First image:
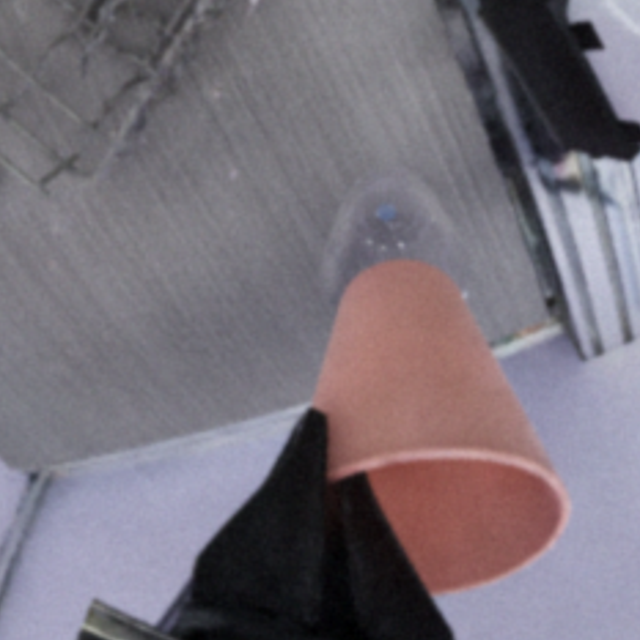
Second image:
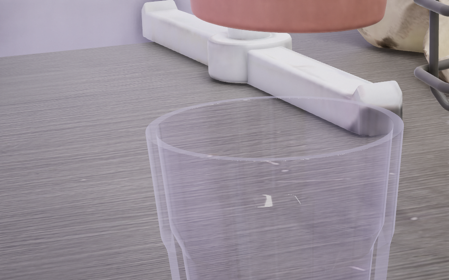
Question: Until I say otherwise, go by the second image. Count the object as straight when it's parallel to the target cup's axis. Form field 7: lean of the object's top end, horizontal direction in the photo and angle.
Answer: Right, 3°

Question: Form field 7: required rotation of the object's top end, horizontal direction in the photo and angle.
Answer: Left, 3°

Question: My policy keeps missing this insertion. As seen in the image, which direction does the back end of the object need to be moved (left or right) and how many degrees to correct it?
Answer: Left, 3 degrees

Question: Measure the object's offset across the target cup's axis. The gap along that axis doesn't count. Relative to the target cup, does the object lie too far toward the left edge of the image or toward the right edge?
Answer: It lies too far toward the right edge.

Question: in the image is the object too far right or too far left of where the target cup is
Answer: too far right

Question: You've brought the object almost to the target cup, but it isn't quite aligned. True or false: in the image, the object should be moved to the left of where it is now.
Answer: True
